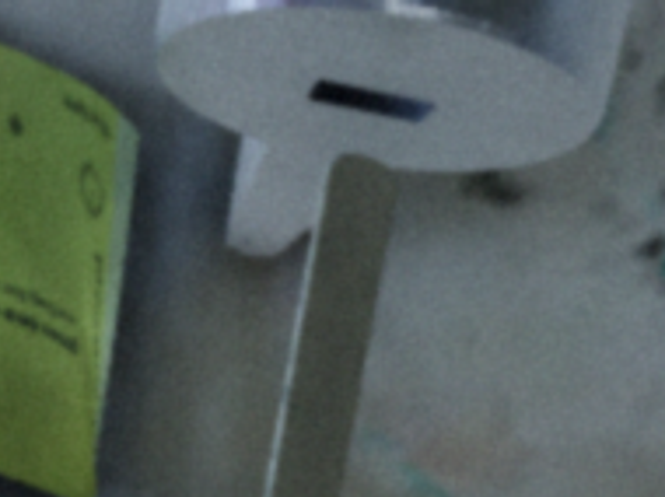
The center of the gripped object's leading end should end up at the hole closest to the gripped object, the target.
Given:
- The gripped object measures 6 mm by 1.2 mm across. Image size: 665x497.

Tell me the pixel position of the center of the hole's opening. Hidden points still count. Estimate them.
[371, 101]
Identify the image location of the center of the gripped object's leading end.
[364, 159]
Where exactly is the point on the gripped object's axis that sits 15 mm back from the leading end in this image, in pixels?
[329, 351]
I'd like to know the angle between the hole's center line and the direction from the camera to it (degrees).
73
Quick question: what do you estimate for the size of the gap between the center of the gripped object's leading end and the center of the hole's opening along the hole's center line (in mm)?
5.6
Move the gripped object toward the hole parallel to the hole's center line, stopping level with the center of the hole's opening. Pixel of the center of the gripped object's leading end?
[379, 80]
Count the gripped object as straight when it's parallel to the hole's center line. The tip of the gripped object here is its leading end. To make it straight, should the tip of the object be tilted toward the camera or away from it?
The tip should be tilted 10° toward the camera.
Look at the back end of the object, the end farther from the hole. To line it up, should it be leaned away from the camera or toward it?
Away
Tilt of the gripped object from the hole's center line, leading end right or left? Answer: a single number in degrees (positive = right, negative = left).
-1
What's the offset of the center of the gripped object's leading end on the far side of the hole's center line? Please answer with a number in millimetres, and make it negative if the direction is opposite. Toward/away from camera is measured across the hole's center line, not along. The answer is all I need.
-5.1
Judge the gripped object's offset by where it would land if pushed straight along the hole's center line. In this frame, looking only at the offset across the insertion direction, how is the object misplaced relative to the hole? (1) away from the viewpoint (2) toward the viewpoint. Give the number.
2
